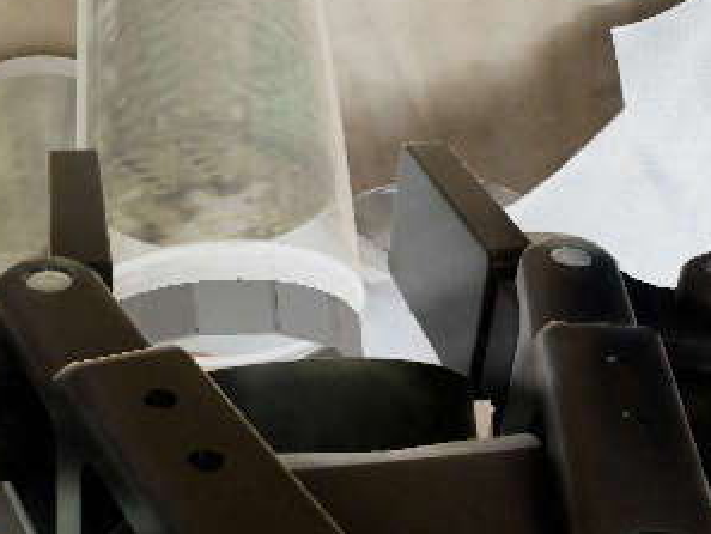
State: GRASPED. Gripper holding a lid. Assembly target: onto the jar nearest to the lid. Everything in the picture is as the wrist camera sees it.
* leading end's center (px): (277,415)
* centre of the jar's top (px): (222,387)
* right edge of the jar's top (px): (363,374)
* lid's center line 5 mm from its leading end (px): (280,452)
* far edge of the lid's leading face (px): (276,456)
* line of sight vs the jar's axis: 69°
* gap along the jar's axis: 15.4 mm
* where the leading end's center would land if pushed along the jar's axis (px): (268,308)
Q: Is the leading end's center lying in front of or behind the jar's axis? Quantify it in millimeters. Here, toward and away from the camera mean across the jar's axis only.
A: in front, 28.5 mm
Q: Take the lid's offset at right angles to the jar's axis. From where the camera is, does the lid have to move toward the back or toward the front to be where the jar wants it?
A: back
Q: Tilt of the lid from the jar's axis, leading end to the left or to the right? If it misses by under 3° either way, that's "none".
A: none
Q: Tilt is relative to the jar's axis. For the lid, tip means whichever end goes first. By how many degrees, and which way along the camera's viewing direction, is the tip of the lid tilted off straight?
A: 5° toward the camera
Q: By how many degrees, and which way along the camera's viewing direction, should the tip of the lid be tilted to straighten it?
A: 5° away from the camera
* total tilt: 5°
